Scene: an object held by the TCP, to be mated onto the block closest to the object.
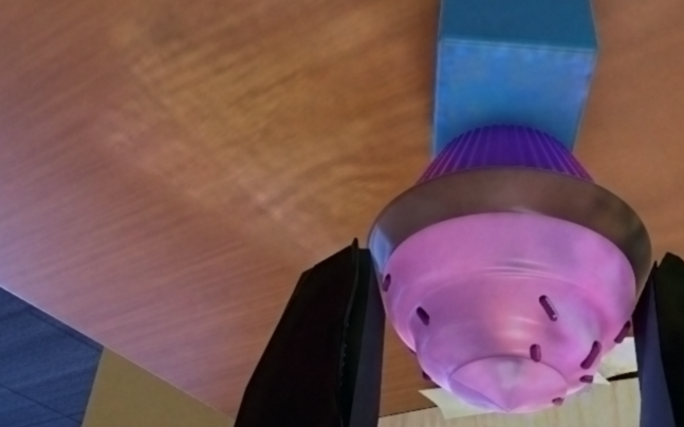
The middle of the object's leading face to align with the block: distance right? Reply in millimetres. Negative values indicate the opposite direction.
0

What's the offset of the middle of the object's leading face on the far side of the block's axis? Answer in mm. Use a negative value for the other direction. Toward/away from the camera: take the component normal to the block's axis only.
4

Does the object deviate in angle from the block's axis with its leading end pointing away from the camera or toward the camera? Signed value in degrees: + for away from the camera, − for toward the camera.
0.8

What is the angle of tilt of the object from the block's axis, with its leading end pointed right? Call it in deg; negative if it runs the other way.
-0.5

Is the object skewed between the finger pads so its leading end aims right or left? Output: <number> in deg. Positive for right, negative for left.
-0.9

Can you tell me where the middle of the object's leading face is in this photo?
(504,168)

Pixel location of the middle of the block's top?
(502,150)

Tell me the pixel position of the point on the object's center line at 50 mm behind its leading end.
(508,397)

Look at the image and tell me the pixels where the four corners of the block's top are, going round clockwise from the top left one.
(436,37), (601,48), (553,237), (428,227)

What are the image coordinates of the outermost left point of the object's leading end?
(434,168)

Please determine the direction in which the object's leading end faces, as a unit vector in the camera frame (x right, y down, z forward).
[0.08, -0.67, 0.74]

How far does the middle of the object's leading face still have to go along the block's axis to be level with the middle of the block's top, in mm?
2 mm

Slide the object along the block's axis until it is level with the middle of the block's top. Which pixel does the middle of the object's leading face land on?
(504,162)
